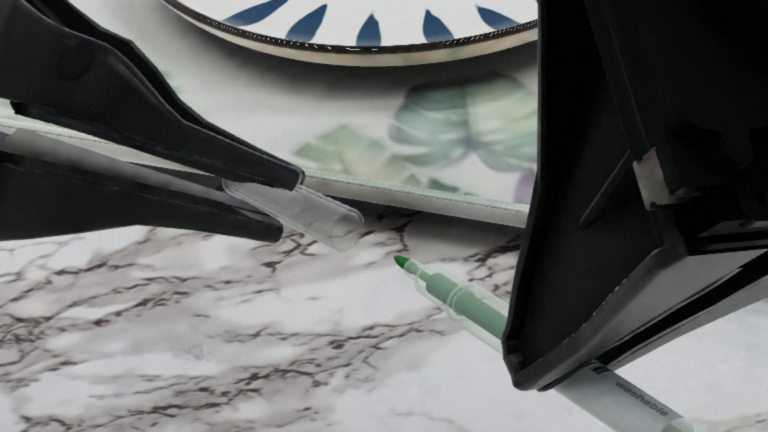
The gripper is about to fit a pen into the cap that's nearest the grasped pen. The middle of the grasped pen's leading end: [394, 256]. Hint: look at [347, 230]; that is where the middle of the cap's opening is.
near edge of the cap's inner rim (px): [335, 225]
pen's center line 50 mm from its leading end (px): [527, 344]
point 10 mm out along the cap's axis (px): [376, 245]
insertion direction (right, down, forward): [-0.67, -0.32, 0.67]
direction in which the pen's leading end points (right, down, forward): [-0.55, -0.35, 0.76]
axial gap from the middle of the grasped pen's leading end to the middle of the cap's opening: 16.7 mm
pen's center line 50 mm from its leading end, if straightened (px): [554, 335]
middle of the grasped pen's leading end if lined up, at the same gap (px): [396, 255]
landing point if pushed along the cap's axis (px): [345, 232]
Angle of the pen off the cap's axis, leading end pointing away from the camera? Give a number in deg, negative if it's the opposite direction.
+6.9
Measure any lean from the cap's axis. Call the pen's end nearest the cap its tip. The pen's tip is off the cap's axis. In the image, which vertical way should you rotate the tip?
Down
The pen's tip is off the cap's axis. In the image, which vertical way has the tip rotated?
Up
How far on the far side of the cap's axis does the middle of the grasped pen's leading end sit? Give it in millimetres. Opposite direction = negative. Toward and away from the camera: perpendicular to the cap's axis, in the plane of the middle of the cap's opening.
-0.2
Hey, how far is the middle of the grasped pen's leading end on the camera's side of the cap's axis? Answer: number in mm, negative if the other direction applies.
+0.2
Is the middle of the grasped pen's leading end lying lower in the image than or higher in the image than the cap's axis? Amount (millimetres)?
lower, 0.5 mm
